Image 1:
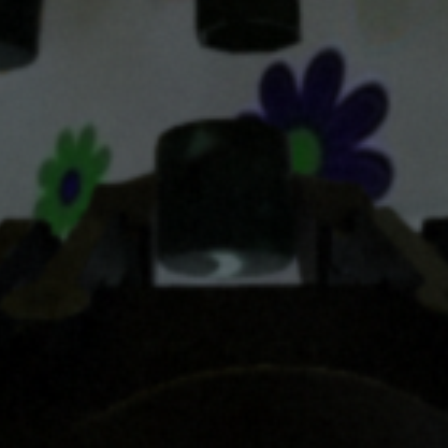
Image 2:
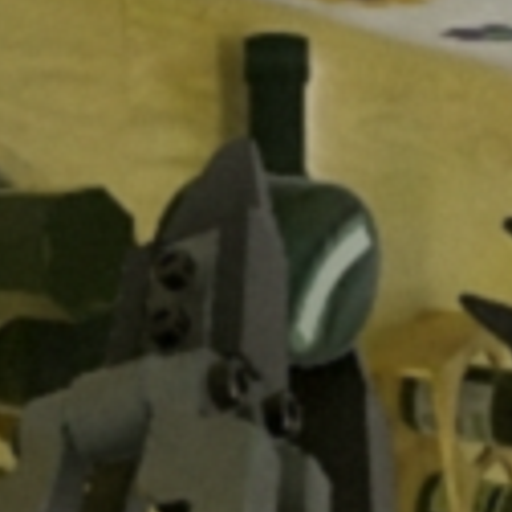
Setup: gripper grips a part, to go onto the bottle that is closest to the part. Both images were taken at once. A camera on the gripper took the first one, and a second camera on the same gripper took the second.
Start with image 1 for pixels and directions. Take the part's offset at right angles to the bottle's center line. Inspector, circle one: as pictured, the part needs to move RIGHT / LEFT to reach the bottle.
Right

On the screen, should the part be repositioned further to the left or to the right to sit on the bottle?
It should be repositioned further to the right.

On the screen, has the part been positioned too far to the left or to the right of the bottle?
It has been positioned too far to the left.

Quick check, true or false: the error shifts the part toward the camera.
False

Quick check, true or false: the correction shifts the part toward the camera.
True

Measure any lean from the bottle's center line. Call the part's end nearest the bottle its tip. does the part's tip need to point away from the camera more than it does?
no

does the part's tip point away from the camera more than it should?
yes

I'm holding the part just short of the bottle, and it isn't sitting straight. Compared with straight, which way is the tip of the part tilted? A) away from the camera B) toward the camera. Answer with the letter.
A
